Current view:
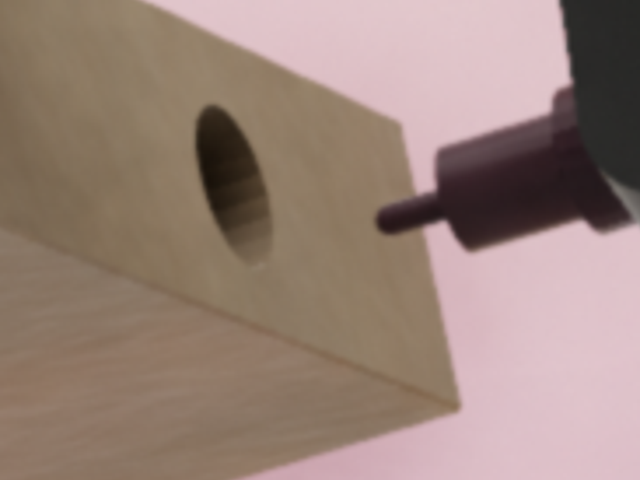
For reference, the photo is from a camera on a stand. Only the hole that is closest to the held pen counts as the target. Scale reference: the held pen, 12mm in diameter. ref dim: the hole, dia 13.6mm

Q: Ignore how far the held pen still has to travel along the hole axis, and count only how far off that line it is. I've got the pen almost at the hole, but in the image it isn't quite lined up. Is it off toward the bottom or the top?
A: bottom
